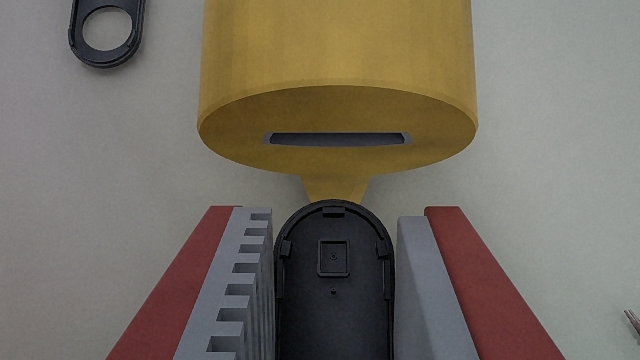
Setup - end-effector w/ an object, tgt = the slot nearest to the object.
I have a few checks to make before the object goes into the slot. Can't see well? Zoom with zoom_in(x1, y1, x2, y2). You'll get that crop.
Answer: zoom_in(180, 50, 490, 360)
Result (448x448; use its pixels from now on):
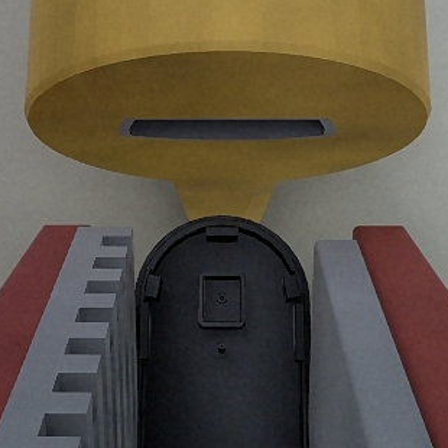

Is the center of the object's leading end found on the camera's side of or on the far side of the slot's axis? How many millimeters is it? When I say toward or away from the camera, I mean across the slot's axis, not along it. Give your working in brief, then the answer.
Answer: Leading end at (222, 215), slot at (226, 129)
Gap along the axis ≈ 5.9 mm
Pushed straight in, it lands at (222, 147)
Its miss has a component of 17.6 px away from the camera
Scale that way ≈ 3.84 px/mm
Offset = 17.6 / 3.84 = 4.6 mm
So: 4.6 mm to the far side

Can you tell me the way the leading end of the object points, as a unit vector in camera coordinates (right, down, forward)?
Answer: [0.01, -0.96, 0.29]

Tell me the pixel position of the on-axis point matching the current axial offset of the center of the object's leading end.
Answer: (226, 201)
